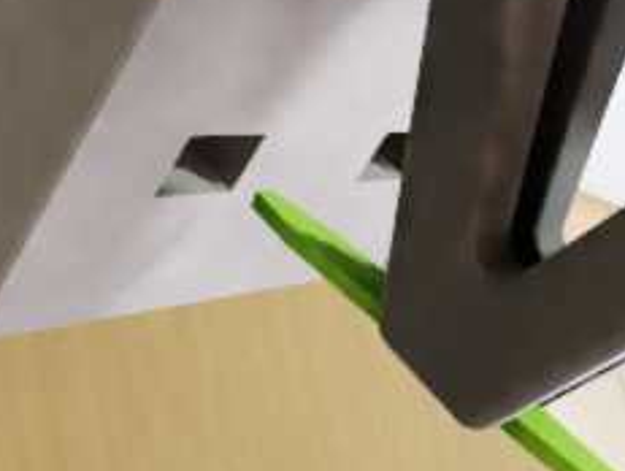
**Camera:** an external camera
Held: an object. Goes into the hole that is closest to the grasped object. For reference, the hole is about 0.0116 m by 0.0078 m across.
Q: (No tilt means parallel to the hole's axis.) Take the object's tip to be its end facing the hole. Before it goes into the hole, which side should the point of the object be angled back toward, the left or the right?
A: It should be angled back toward the right.
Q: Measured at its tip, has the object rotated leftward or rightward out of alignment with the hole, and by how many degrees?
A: Leftward, 6°
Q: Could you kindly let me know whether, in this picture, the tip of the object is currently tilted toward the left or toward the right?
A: The tip is tilted toward the left.
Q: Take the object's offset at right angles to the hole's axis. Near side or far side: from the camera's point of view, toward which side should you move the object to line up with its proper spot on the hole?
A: Near side
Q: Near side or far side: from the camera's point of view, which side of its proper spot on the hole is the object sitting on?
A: Far side
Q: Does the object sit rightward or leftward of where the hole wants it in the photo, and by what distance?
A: Rightward, 1.2 mm
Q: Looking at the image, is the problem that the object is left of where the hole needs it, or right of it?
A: It's right of it.
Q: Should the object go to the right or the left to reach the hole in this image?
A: The left
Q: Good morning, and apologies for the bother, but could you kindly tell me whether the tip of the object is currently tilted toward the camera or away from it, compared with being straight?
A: Away
